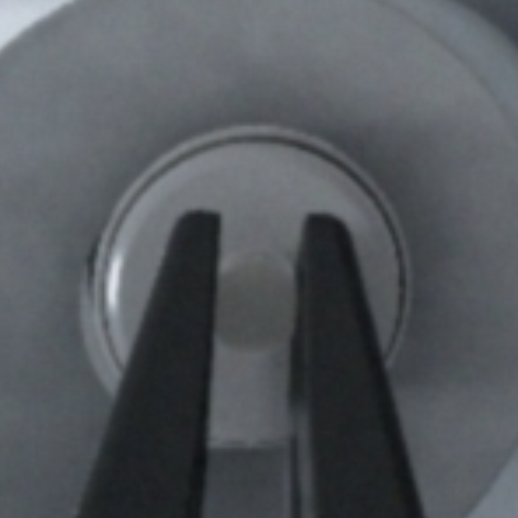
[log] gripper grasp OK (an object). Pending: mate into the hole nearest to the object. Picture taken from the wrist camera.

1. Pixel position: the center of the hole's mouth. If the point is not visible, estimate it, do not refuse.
(231, 301)
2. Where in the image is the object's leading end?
(253, 279)
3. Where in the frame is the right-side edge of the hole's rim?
(377, 295)
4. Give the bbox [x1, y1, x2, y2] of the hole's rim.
[80, 153, 377, 447]
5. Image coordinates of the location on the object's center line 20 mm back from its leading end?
(255, 314)
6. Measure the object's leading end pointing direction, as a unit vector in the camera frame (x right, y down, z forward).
[-0.11, 0.07, 0.99]
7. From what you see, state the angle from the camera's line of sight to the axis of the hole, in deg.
15°
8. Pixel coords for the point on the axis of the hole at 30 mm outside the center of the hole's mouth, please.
(248, 394)
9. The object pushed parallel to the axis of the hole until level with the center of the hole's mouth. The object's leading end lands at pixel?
(248, 261)
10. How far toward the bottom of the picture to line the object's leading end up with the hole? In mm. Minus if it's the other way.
4
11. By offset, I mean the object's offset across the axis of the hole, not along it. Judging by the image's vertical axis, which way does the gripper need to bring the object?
Down
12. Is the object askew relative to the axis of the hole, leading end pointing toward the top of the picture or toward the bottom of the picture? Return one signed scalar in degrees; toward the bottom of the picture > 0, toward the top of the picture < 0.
5
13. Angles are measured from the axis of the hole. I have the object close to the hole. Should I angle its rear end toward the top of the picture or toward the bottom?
Bottom
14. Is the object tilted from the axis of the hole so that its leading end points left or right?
right
